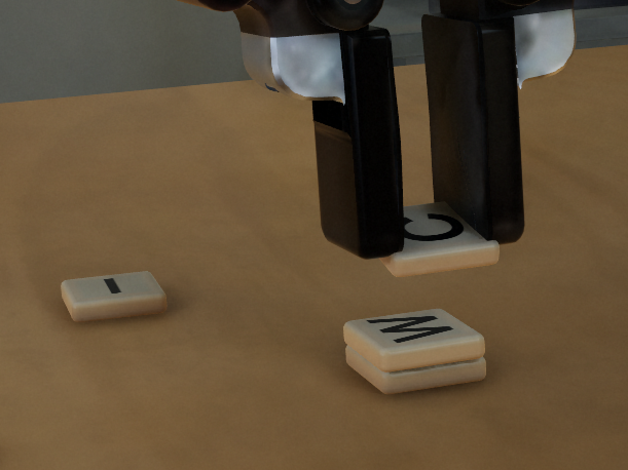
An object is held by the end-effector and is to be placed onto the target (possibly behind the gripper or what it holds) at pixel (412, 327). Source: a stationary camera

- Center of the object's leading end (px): (426, 248)
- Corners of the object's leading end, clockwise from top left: (354, 232), (456, 219), (501, 265), (393, 280)
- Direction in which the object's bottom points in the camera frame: [0.02, 0.92, 0.39]
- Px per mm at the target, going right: 6.0

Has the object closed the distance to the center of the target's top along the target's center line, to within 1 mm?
No
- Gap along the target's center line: 13.4 mm
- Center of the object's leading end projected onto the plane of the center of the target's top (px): (429, 325)

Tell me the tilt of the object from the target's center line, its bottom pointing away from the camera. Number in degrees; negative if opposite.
+11

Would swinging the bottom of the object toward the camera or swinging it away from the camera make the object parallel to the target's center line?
Toward

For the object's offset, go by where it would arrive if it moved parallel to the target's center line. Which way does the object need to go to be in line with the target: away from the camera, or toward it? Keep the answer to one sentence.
It needs to go toward the camera.

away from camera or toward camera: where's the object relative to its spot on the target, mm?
away from camera, 1.0 mm

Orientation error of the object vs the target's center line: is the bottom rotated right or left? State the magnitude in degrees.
Left, 4°

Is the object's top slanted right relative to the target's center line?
Yes

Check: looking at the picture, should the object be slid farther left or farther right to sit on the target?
Farther left

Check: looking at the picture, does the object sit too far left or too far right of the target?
Too far right

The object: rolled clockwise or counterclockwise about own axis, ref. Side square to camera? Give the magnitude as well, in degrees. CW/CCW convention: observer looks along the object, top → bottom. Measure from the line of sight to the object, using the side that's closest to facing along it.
Counterclockwise, 23°
